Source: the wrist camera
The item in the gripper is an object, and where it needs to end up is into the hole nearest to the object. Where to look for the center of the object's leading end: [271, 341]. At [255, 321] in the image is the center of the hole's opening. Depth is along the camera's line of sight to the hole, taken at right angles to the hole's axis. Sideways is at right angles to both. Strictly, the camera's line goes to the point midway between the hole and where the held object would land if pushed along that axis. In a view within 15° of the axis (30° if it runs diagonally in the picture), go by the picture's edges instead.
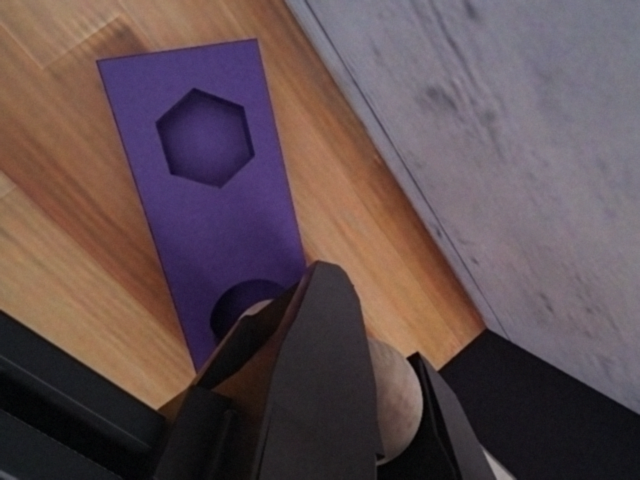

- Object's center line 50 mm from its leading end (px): [360, 398]
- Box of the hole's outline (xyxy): [209, 279, 298, 362]
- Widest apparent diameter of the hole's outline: 91 px
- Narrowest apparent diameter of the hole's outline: 80 px
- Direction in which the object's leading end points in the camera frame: [-0.41, 0.04, 0.91]
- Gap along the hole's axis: 18.1 mm
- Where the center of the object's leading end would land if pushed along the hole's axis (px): [260, 317]

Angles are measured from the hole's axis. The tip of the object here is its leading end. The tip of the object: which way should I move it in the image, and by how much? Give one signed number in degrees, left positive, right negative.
-10°

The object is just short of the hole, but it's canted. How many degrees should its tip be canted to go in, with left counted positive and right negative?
-10°

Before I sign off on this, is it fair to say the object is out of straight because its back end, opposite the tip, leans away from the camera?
No

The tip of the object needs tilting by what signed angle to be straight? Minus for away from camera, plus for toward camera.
+10°
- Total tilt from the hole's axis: 15°
